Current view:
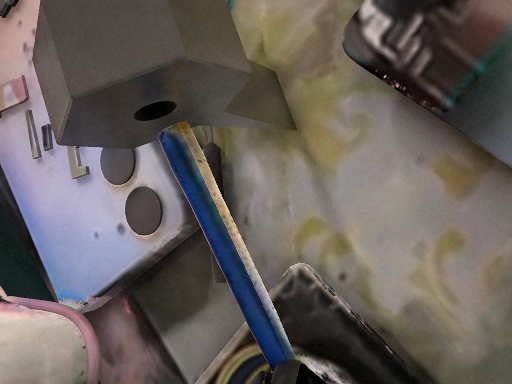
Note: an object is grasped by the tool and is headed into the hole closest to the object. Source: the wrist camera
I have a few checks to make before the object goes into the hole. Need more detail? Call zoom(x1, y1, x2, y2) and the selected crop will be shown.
zoom(80, 60, 260, 240)
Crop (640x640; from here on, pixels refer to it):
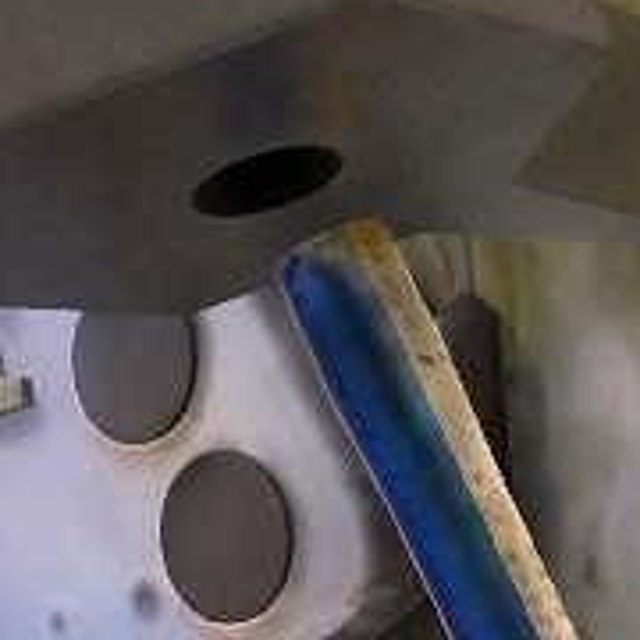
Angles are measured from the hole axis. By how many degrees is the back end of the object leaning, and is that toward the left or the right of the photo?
7°, toward the right.
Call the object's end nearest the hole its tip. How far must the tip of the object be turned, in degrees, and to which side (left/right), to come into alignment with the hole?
7 degrees, right
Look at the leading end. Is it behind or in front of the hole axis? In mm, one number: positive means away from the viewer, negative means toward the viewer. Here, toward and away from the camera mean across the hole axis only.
7
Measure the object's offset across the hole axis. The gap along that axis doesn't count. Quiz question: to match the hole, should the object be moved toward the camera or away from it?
Toward it
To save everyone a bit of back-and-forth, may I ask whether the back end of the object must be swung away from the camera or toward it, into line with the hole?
Toward
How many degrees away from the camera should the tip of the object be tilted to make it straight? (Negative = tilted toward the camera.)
3°
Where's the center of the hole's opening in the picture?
(268, 182)
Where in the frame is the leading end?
(329, 248)
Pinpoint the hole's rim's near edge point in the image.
(257, 153)
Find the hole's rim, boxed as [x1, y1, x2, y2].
[190, 145, 343, 216]
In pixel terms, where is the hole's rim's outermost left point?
(190, 205)
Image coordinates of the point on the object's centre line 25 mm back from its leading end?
(488, 585)
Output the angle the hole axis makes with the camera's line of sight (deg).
69°
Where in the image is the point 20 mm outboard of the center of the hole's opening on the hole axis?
(364, 475)
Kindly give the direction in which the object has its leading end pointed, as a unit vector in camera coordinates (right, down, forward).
[-0.43, -0.89, 0.10]
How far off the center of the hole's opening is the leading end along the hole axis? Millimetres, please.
3 mm
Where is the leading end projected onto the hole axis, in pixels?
(282, 226)
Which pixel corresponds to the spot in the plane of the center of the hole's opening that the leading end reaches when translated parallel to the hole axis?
(315, 206)
